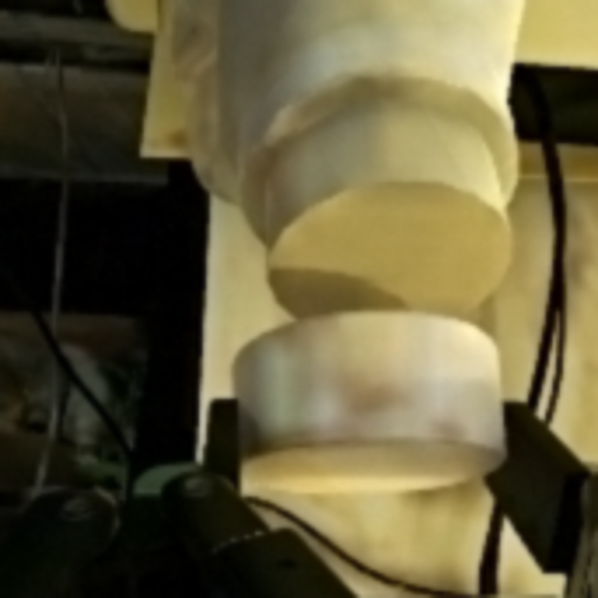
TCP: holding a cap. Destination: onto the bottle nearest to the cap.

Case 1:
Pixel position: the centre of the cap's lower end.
[362, 361]
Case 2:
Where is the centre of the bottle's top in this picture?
[388, 271]
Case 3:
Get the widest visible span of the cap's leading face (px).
262 px
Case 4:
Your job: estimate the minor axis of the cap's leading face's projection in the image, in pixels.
92 px
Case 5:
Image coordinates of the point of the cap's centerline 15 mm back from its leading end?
[365, 422]
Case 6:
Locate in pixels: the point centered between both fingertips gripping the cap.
[361, 429]
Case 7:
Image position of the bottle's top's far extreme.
[394, 338]
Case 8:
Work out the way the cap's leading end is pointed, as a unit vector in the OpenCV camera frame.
[-0.02, -0.94, 0.33]
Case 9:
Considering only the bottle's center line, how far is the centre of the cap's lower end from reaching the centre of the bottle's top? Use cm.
1.37 cm
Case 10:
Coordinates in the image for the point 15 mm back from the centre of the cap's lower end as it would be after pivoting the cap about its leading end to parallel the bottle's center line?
[368, 417]
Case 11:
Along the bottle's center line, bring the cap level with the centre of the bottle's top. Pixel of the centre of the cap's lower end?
[357, 314]
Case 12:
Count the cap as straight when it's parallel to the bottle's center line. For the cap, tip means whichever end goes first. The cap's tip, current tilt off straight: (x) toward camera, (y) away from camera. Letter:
x
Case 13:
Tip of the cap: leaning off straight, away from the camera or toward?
Toward
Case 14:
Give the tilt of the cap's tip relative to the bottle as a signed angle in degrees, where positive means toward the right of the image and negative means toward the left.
+3°
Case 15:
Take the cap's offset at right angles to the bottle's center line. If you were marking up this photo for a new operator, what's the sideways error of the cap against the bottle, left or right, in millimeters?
Left, 8.5 mm
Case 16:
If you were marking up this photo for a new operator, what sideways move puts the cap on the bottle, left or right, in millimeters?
Right, 8.5 mm
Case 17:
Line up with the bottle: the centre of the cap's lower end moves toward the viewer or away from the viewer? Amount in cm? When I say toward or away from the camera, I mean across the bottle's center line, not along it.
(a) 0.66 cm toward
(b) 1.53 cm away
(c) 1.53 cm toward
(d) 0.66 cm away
c
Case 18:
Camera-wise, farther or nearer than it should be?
Farther
